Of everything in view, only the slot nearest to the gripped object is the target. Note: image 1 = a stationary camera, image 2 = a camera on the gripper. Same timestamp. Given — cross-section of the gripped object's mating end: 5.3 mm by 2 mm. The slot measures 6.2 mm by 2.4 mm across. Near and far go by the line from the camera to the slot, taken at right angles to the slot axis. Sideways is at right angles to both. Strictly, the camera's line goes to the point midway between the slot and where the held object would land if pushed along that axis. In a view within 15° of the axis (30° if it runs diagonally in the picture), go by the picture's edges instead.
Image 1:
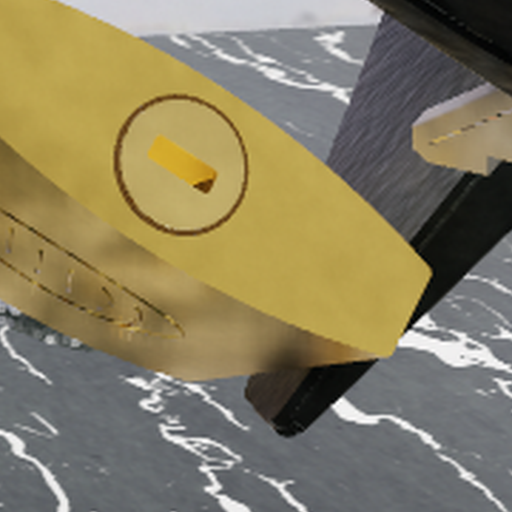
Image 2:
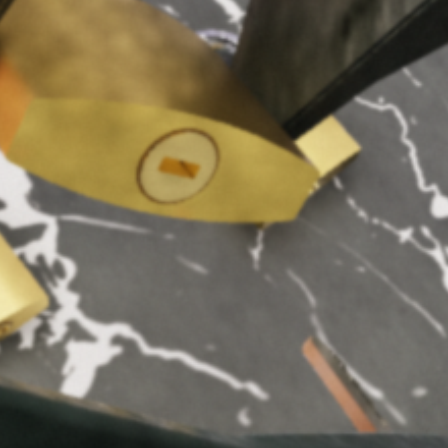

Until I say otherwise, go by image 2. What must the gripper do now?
Tilt the gripped object's tail end 2° away from the camera, pivoting on its leading end. Roll it 11° counterclockwise, as seen from its tail end. Shift the gripped object 4.5 mm towards the camera. Then push it straight in.
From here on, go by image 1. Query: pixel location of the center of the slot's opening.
[182, 164]
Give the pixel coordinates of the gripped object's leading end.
[425, 145]
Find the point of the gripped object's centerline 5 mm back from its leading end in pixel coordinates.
[467, 128]
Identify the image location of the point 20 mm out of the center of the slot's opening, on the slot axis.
[301, 119]
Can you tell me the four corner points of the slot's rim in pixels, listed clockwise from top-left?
[157, 132], [220, 172], [207, 196], [145, 156]
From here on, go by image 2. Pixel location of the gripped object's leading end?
[310, 341]
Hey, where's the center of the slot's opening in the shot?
[179, 168]
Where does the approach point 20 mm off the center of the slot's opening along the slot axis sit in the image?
[247, 258]
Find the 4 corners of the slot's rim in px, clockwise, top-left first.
[163, 156], [201, 164], [194, 179], [156, 171]
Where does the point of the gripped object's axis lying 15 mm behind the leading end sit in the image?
[371, 425]
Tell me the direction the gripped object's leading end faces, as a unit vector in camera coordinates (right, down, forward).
[-0.49, -0.62, 0.61]
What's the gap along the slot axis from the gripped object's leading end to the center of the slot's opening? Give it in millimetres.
32.6 mm
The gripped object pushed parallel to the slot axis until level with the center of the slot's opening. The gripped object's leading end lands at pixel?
[193, 187]
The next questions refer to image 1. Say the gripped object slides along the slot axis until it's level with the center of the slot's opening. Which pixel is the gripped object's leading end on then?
[206, 213]
